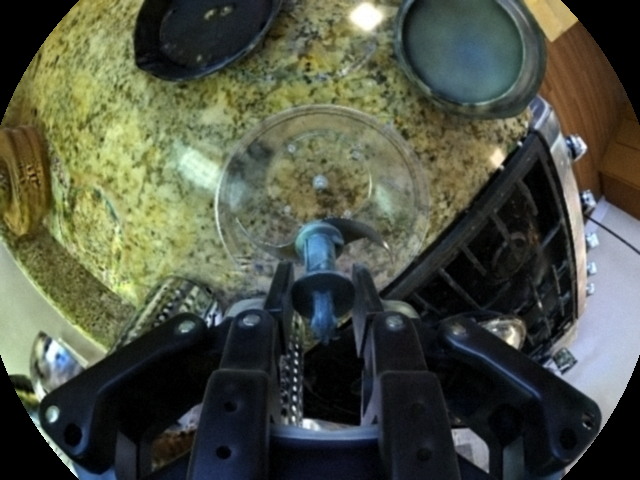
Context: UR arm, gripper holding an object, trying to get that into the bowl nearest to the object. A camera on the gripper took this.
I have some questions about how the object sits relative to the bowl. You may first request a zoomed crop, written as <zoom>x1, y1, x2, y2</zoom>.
<zoom>180, 0, 540, 360</zoom>
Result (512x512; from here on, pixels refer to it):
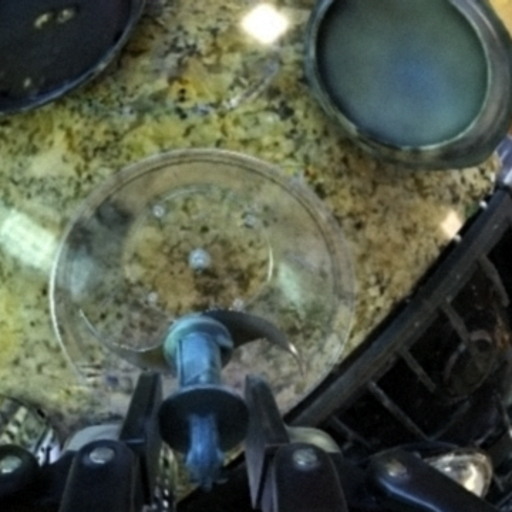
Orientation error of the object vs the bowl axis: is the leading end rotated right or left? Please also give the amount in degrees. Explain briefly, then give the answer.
Leading end at (198, 338)
50 mm back along its center line: (198, 414)
If it were straight, that would be at (202, 413)
The difference has a component of 3.7 px left
At about 3.26 px/mm, that's 3.7 / 3.26 = 1.1 mm
Its back end leans asin(1.1 / 50) = 1° that way, so its leading end points right
=> 1 degree right
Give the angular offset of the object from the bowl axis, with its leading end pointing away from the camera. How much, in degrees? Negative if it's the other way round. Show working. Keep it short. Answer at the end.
If it were straight, the object would be seen about 27° from end-on
It's seen about 28° from end-on
Its back end leans 28 - 27 = 1° away from the camera, so its leading end points toward the camera
=> -1
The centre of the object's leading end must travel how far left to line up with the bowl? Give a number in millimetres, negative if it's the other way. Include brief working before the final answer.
Leading end at (198, 338), bowl at (204, 315)
Gap along the axis ≈ 0.7 mm
Pushed straight in, it lands at (198, 338)
Its miss has a component of 7.8 px left
Scale that way ≈ 2.33 px/mm
Offset = 7.8 / 2.33 = 3.3 mm
=> -3.3
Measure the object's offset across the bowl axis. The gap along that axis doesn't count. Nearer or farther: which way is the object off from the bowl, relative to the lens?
Farther
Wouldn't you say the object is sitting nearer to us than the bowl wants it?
No
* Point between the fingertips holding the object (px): (203, 400)
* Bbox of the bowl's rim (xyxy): [55, 155, 348, 430]
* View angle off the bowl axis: 23 degrees
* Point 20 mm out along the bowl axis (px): (206, 336)
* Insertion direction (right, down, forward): [-0.03, -0.46, 0.89]
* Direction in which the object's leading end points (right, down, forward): [0.00, -0.47, 0.88]
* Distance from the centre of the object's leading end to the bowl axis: 11.1 mm
